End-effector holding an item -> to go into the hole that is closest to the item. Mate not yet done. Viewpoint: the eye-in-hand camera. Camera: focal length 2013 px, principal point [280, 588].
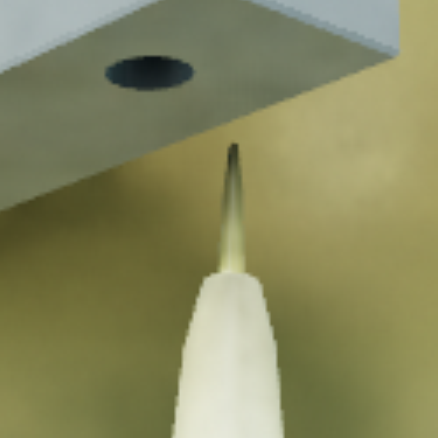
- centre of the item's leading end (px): [233, 145]
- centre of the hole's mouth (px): [149, 73]
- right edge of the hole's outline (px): [195, 72]
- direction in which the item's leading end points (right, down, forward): [0.01, -0.96, 0.30]
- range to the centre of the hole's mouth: 19.1 cm
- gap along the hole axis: 4.4 mm
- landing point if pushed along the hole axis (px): [231, 100]
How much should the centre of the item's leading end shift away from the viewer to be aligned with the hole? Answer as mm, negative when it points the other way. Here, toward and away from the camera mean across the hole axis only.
-7.4
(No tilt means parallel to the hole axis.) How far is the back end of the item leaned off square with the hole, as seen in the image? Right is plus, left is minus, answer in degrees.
-3°
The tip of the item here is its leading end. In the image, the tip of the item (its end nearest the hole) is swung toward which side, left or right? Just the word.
right
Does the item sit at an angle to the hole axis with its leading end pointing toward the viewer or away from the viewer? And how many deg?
10° away
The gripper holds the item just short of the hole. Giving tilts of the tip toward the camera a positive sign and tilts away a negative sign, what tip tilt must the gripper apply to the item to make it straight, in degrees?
+10°
